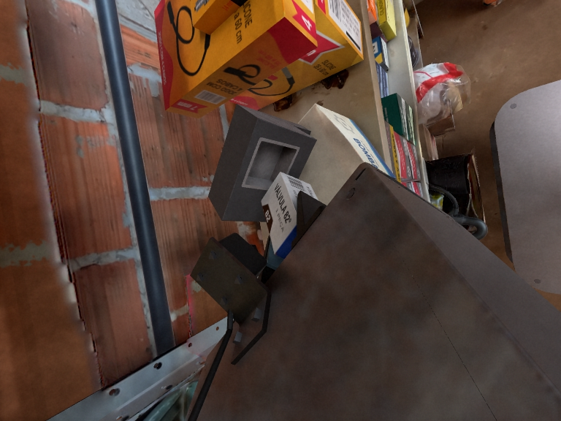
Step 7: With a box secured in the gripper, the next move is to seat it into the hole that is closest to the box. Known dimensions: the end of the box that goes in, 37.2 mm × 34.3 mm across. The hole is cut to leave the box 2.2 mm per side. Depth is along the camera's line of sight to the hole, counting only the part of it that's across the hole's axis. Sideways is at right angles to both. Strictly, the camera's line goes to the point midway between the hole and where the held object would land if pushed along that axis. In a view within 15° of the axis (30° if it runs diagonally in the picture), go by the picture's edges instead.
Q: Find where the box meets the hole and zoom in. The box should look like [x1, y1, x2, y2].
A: [190, 90, 340, 240]
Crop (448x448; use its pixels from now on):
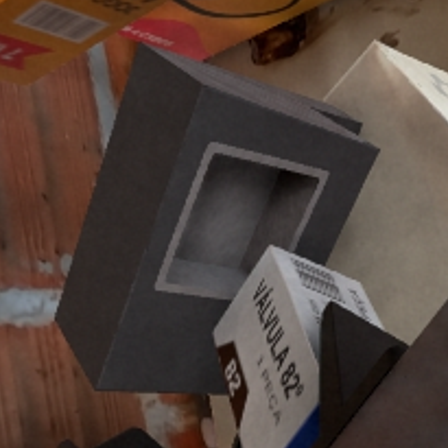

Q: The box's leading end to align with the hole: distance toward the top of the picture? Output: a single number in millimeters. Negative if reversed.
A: 8.3

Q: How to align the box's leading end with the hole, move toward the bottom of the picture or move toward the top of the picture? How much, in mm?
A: up, 8.3 mm

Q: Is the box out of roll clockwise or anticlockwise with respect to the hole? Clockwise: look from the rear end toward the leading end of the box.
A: clockwise

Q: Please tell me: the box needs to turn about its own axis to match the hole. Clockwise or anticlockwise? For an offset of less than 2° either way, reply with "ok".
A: anticlockwise

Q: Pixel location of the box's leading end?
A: (286, 307)

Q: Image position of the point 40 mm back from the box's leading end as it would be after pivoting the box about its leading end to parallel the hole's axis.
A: (359, 379)

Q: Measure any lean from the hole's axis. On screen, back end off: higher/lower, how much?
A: Lower, 14°

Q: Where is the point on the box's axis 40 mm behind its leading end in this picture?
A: (314, 385)

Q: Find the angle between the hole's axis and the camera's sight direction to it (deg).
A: 39°

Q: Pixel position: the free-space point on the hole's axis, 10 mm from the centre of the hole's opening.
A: (260, 244)

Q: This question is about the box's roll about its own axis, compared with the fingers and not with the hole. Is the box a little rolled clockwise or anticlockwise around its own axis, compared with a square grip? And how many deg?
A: clockwise, 1°

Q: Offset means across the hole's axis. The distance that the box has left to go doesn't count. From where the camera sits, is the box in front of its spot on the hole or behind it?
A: behind

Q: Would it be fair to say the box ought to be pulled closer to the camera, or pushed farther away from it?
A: pulled

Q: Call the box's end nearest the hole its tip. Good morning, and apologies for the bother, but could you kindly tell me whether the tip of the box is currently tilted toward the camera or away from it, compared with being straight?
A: Away

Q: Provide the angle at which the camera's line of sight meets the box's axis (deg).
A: 34°

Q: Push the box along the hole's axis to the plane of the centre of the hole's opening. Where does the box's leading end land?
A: (273, 295)

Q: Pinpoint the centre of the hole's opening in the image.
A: (243, 229)
